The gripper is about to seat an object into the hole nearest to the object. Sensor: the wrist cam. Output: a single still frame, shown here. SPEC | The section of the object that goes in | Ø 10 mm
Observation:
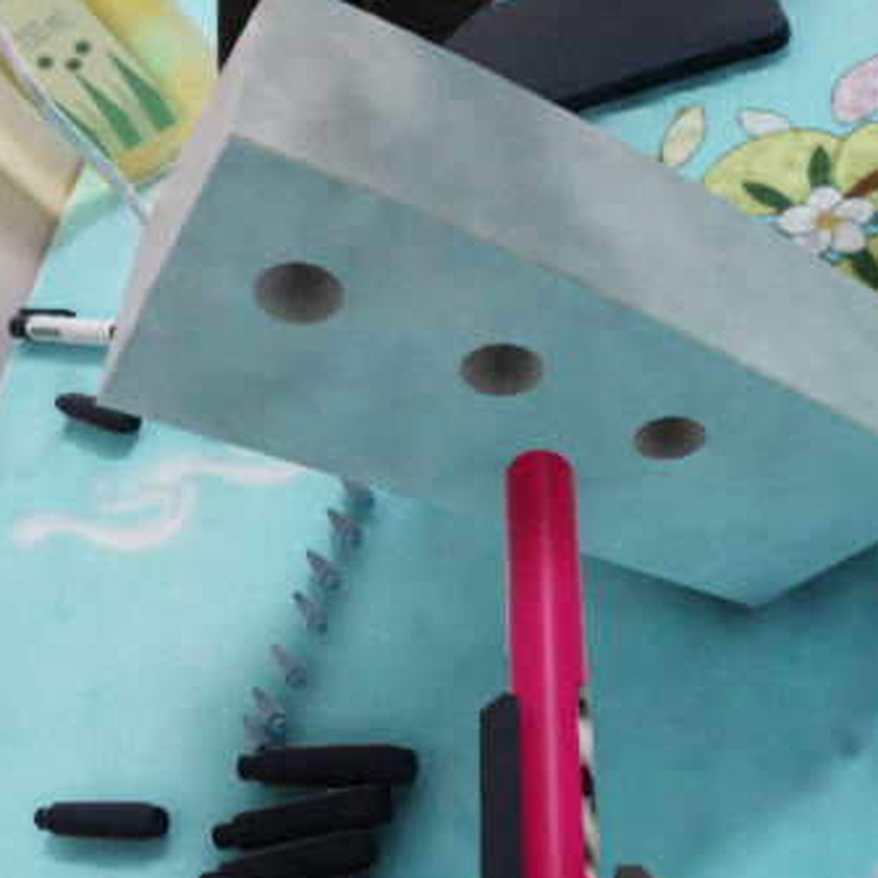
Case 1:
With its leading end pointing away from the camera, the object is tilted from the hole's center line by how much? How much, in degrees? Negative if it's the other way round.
8
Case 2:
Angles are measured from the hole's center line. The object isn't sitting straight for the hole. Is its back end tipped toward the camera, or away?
Toward
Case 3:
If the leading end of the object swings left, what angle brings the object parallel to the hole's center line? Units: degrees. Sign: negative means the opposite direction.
0
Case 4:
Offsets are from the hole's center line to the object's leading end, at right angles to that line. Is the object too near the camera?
No
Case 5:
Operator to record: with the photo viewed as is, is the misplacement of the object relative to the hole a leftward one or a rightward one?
Rightward
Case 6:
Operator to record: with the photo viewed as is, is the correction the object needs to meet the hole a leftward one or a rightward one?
Leftward
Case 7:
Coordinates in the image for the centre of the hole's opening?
(501, 370)
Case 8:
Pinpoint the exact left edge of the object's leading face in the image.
(504, 472)
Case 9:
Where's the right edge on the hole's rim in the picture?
(544, 369)
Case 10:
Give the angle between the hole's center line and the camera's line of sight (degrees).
51
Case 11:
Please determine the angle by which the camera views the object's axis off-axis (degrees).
49
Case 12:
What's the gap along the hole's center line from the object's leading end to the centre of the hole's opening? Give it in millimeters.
17 mm
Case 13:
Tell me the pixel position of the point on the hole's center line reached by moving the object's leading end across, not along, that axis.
(503, 465)
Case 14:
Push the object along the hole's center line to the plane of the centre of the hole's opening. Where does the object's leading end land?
(535, 376)
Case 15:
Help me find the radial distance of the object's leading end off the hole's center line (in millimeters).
5
